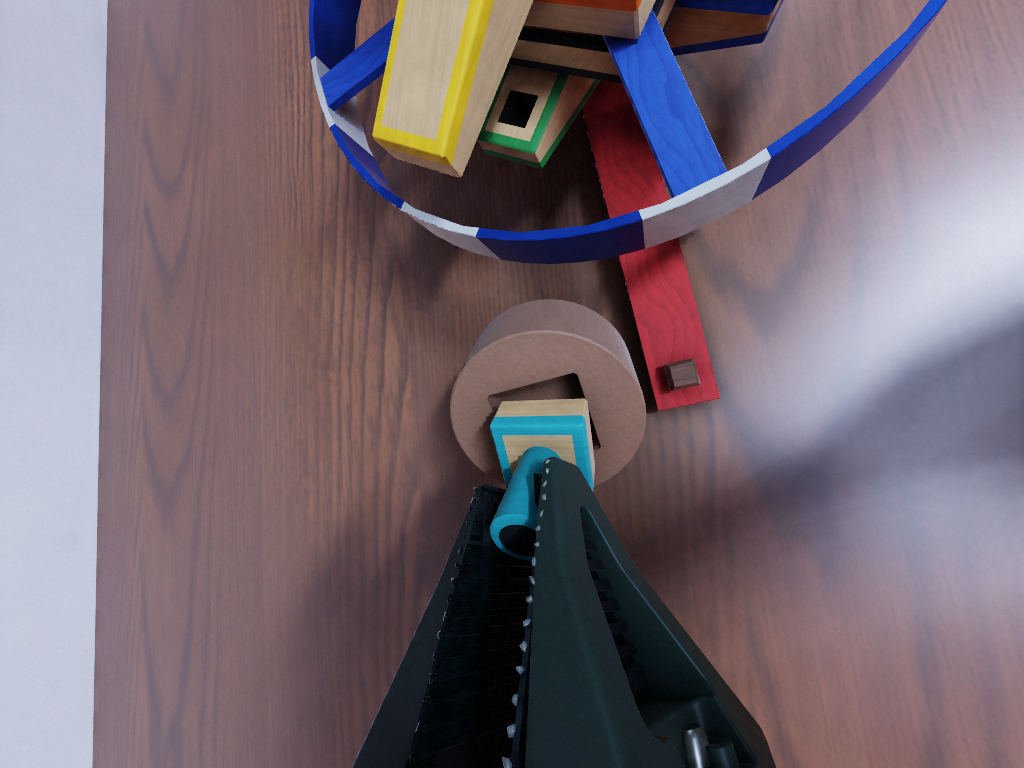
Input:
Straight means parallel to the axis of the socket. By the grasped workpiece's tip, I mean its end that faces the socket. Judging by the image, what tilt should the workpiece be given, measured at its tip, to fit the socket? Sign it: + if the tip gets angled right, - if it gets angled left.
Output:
-6.5°

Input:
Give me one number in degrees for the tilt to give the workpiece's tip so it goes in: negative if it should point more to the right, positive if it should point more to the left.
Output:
+6.5°

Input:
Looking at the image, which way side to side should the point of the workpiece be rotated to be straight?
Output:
Left

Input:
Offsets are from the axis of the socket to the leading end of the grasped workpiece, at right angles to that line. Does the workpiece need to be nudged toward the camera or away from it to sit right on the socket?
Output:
Toward it

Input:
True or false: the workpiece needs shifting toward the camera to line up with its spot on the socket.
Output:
True

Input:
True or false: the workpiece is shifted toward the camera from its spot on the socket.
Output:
False

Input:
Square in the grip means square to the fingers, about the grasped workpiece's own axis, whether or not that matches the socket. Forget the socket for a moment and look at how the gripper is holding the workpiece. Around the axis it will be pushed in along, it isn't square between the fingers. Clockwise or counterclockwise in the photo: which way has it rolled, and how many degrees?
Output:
clockwise, 26.7 degrees

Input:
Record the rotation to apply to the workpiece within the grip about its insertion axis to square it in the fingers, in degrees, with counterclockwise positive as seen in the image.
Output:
+26.7°

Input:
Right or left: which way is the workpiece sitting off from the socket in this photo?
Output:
right

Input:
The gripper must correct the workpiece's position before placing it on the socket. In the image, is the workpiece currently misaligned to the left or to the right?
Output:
To the right

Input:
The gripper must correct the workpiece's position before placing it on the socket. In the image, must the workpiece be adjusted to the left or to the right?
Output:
To the left

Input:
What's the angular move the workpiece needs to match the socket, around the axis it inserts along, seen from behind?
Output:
9.7 degrees counterclockwise

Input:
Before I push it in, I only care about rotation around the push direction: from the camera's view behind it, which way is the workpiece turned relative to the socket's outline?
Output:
Clockwise

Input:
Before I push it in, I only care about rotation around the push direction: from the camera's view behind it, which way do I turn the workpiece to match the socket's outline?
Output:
Counterclockwise

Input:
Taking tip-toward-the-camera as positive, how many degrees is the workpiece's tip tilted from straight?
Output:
3.6 degrees
